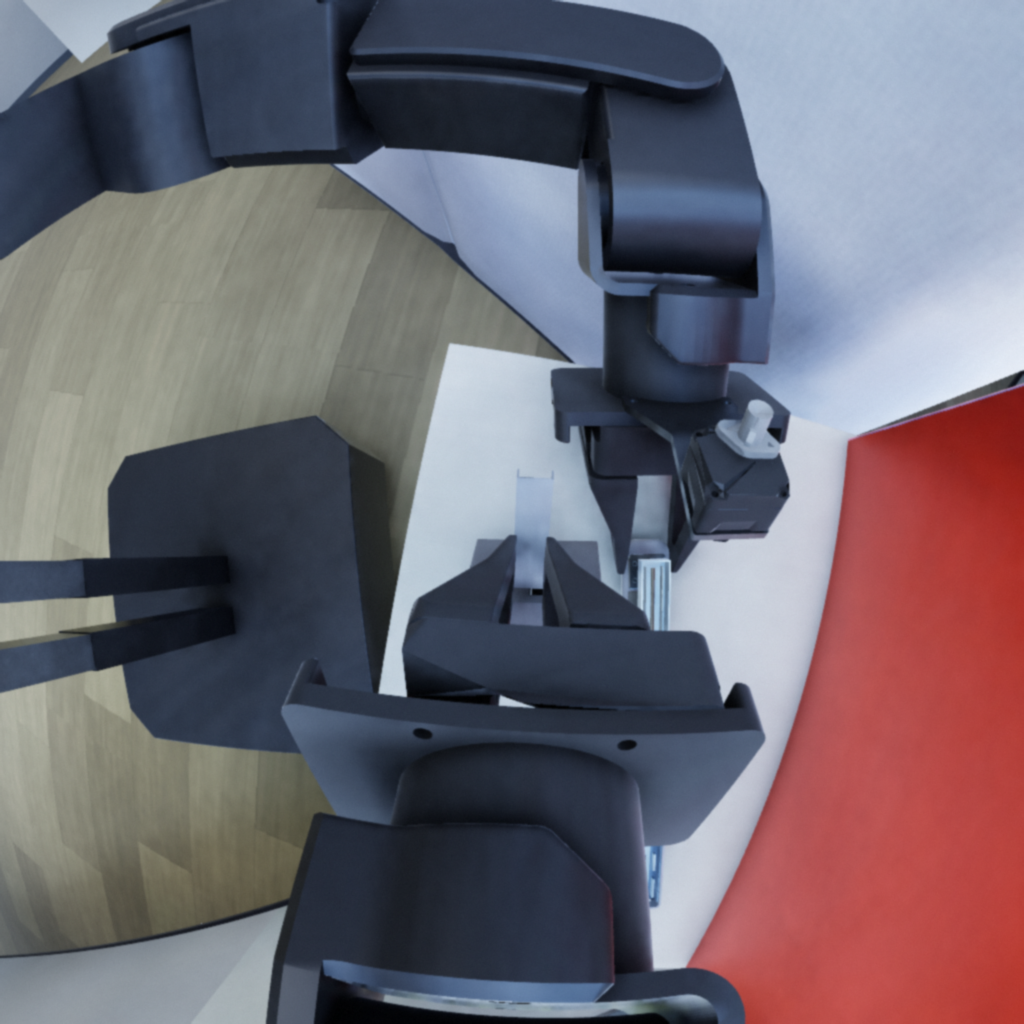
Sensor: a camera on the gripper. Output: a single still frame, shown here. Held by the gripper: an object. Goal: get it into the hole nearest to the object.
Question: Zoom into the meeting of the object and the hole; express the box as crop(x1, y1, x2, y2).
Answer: crop(400, 430, 580, 610)
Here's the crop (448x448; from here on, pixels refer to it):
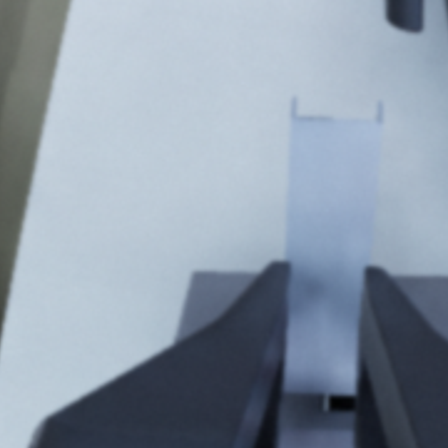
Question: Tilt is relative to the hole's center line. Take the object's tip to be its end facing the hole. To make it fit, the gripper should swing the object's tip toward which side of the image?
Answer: Right
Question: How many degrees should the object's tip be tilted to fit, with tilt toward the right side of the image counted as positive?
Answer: 4°
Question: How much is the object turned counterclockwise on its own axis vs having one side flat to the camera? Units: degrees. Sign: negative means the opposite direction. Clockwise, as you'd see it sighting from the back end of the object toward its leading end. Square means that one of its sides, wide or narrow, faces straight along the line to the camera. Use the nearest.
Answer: 1
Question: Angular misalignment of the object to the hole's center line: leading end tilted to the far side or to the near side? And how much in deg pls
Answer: 5 degrees to the far side
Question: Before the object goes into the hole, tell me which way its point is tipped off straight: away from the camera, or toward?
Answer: Away
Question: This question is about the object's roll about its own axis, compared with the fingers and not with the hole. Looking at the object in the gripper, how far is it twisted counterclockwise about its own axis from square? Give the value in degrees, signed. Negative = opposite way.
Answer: 0
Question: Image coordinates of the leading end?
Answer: (319, 380)
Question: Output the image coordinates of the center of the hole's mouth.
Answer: (369, 396)
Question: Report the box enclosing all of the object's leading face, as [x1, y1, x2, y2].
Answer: [279, 365, 358, 396]
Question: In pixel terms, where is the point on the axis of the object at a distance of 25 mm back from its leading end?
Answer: (327, 258)
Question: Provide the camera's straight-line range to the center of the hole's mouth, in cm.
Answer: 20.8 cm
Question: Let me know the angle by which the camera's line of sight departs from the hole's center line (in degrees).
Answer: 52
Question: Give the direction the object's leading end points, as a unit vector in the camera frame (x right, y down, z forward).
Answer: [-0.03, 0.83, 0.56]
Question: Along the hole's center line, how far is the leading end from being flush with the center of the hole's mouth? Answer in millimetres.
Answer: 2.9 mm
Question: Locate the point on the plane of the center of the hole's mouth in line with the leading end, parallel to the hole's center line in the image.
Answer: (319, 394)
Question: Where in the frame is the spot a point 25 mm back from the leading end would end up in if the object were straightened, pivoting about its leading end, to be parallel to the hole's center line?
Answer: (317, 250)
